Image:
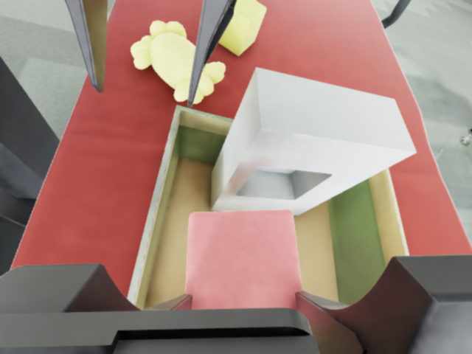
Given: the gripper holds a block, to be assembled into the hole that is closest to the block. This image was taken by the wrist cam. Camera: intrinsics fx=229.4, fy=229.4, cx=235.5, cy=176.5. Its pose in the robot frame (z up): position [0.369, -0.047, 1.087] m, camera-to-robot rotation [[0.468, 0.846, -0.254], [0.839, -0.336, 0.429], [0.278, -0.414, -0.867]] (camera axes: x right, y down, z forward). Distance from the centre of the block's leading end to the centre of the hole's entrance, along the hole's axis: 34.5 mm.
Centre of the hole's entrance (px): (279, 186)
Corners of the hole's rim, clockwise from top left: (258, 165), (334, 174), (294, 200), (234, 195)
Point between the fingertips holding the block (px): (241, 290)
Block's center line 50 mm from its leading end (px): (243, 299)
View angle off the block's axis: 78.7°
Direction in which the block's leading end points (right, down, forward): [-0.03, -0.93, 0.37]
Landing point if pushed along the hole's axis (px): (239, 175)

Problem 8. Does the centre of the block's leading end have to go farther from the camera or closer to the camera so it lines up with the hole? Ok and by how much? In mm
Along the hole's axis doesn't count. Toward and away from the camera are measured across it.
Can't tell exactly from this view: probably between 20.0 mm farther and 30.0 mm farther. A closer look or another angle would help.

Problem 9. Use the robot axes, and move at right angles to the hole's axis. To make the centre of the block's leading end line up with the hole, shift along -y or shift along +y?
+y

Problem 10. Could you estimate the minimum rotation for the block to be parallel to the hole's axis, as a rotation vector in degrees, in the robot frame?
[-1, -3, -1]

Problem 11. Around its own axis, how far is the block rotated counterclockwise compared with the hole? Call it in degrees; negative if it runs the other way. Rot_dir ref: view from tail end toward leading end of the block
+16.7

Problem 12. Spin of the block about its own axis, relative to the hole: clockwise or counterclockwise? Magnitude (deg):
Counterclockwise, 16.7°

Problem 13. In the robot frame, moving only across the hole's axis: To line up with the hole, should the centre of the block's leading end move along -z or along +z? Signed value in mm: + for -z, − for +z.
+11.7

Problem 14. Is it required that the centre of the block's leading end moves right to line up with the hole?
Yes

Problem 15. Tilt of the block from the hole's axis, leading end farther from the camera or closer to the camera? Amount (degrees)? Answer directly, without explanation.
Closer, 3.2°

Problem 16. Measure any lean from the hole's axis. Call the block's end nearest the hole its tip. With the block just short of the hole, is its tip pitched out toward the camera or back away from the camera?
Out toward the camera

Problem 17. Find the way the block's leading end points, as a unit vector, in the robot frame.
[-0.89, 0.45, 0.05]
